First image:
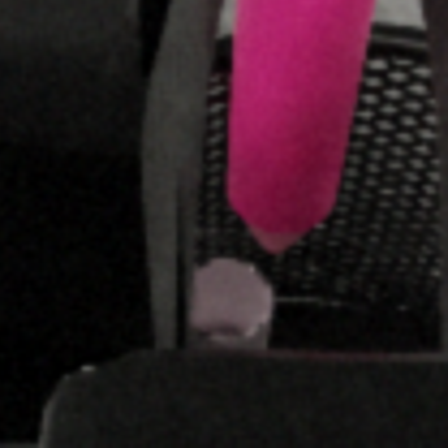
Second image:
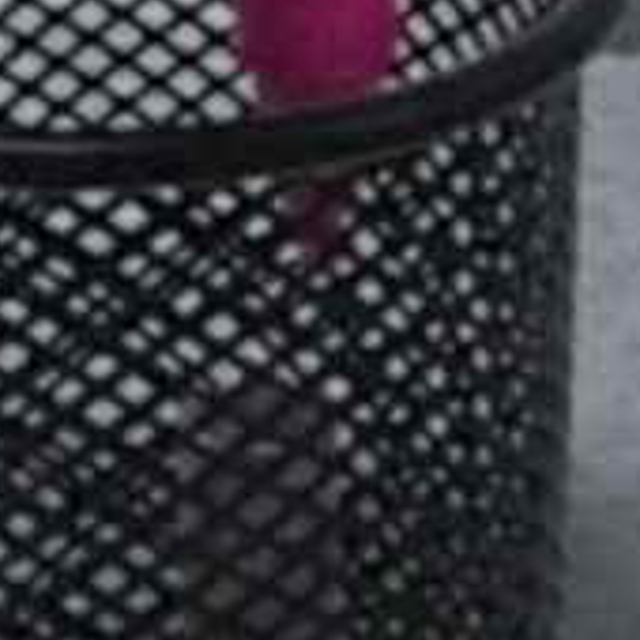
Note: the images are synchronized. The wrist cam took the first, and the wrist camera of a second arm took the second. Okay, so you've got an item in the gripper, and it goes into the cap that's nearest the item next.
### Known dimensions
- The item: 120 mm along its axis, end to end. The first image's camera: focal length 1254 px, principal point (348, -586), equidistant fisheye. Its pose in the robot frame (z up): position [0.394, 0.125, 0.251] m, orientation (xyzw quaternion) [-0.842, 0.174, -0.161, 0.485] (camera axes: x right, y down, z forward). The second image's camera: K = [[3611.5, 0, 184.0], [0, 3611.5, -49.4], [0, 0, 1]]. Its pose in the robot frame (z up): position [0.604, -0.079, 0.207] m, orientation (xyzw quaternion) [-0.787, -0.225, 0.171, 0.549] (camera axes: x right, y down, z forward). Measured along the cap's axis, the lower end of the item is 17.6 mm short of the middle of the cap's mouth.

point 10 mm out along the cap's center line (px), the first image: (226, 278)
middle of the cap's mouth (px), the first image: (225, 299)
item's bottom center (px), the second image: (322, 272)
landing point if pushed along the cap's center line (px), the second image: (324, 433)
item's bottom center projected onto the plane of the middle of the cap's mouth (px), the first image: (268, 284)
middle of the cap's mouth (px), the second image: (256, 414)
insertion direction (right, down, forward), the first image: [-0.10, 0.87, 0.48]
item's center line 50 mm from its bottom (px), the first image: (293, 98)
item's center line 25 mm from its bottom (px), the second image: (316, 32)
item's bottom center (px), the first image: (274, 245)
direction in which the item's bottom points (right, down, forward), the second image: [0.03, 0.94, 0.33]
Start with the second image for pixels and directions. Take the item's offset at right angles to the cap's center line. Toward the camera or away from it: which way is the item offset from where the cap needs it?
Toward
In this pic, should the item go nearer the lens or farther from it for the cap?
Farther
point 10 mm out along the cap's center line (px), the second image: (255, 324)
